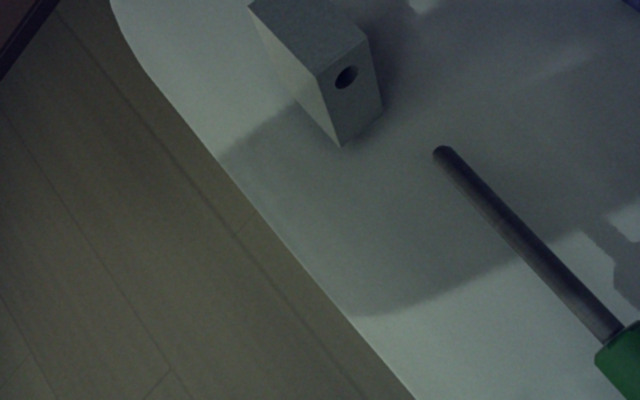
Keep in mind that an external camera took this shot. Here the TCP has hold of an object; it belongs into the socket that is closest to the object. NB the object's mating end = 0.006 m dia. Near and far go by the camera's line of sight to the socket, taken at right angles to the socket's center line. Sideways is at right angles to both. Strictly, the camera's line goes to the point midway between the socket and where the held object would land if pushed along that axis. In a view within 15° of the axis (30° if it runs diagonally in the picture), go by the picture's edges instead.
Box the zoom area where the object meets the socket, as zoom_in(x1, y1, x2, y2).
zoom_in(300, 0, 560, 260)
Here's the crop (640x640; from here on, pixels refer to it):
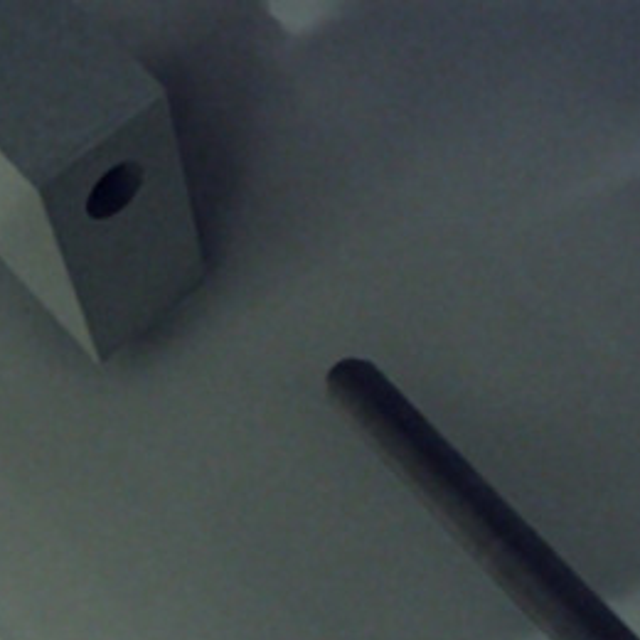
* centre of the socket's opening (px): [115, 190]
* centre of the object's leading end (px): [338, 369]
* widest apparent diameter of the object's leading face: 53 px
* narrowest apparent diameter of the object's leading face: 22 px
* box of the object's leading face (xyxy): [317, 349, 359, 389]
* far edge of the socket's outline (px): [128, 203]
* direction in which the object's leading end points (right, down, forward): [-0.55, -0.70, 0.47]
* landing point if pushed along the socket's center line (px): [134, 168]
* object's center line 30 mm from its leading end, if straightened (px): [547, 577]
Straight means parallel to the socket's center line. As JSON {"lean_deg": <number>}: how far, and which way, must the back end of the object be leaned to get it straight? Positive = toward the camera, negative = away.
{"lean_deg": -3.1}
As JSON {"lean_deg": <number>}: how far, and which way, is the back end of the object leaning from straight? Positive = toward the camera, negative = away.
{"lean_deg": 3.1}
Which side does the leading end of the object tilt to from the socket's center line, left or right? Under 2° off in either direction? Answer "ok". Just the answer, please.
ok
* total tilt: 3.5°
